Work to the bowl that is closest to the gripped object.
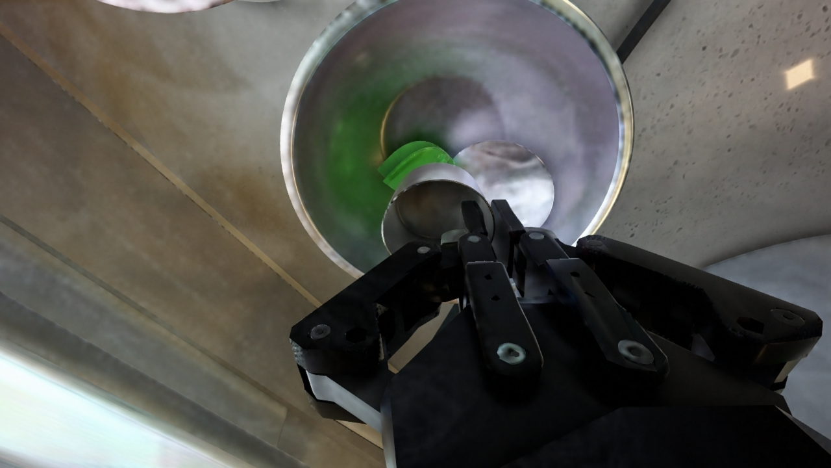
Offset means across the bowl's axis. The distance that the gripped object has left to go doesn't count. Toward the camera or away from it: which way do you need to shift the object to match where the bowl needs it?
Toward
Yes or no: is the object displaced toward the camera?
No
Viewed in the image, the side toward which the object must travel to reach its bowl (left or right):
Right
